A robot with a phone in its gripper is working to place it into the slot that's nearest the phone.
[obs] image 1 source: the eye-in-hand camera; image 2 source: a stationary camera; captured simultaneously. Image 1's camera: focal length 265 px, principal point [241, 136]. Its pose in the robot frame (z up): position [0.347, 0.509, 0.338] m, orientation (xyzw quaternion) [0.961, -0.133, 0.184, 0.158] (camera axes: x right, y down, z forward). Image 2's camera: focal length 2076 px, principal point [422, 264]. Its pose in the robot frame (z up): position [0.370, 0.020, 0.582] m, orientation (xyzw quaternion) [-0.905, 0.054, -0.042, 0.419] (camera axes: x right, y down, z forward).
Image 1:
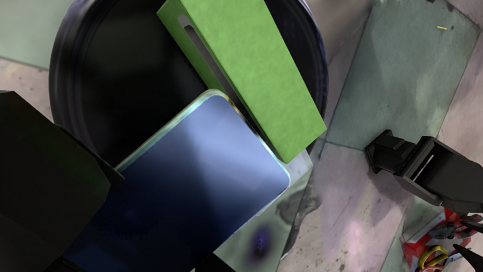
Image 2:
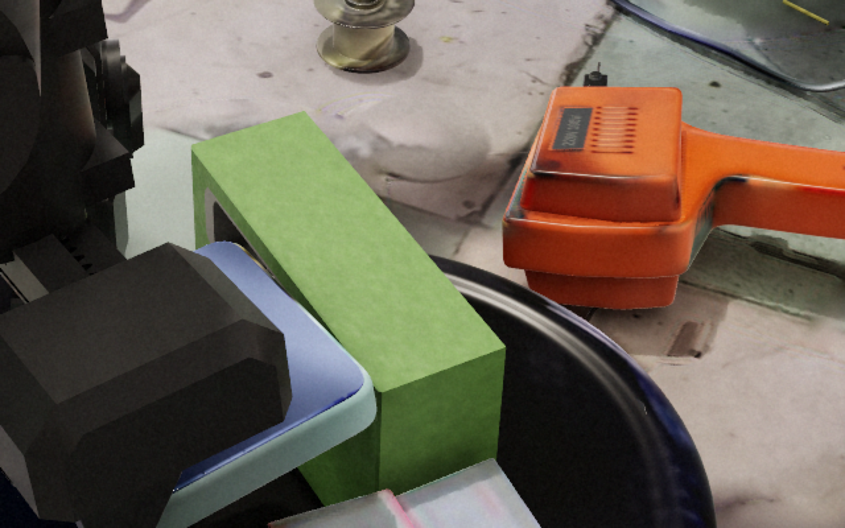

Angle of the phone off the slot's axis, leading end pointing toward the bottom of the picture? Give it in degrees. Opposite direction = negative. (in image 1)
-1

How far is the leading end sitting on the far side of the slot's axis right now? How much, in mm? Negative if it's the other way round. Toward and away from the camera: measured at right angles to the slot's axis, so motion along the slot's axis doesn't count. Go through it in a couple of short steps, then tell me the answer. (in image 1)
Image 1: leading end at [258, 135], slot at [228, 88]
Image 2: leading end at [307, 321], slot at [277, 306]
Let g be the gap along the axis, d the offset away from image 1's camera, and s the offset downward in image 1
s ≈ 34.5 mm
In image 1 it looks 2.7 mm out along the axis: 0.97 g + 0.23 d - 0.02 s = 2.7
In image 2 it looks 6.6 mm across the axis (down is positive): 0.93 d + 0.37 s = 6.6
Solving: g = 5.1 mm, d = -6.6 mm
So: -6.6

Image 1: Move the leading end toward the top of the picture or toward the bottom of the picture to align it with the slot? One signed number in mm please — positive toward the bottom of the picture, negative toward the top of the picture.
-34.5

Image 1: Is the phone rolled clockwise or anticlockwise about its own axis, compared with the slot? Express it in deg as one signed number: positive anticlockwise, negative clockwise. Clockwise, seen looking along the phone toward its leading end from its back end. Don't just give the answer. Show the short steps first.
Across its leading end, its midline runs from [220, 88] to [289, 173]
Matched to the slot, that would run from [221, 89] to [287, 172]
So it's rolled about 4° anticlockwise
So: 4

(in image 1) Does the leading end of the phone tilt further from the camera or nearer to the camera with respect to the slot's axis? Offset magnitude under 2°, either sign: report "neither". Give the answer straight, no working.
Nearer
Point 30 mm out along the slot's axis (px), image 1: [191, 117]
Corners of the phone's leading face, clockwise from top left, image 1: [218, 87], [223, 90], [293, 178], [285, 169]
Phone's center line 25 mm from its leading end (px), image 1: [227, 161]
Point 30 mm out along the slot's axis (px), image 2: [184, 337]
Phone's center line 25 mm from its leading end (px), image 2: [229, 361]
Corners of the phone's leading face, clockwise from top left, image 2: [237, 237], [376, 377], [382, 411], [244, 270]
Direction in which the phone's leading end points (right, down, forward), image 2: [0.83, -0.43, 0.36]
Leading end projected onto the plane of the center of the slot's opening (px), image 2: [323, 315]
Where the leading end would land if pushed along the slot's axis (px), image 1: [264, 129]

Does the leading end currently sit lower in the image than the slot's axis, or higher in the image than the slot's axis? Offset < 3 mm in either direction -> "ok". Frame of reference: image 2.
Lower
